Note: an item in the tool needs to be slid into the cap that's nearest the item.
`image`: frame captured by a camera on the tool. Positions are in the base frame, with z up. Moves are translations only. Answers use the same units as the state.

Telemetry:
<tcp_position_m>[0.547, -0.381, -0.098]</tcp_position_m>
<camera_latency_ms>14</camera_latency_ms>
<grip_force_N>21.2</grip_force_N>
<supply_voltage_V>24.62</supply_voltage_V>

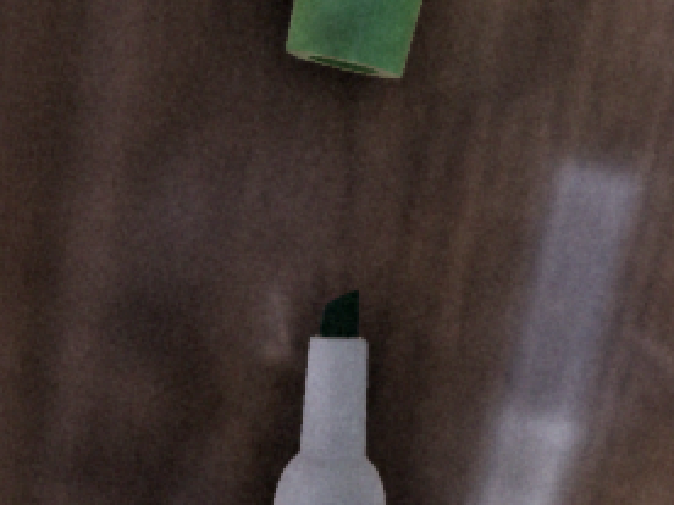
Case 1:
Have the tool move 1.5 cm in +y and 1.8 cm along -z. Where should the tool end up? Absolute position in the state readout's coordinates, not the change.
[0.547, -0.366, -0.116]
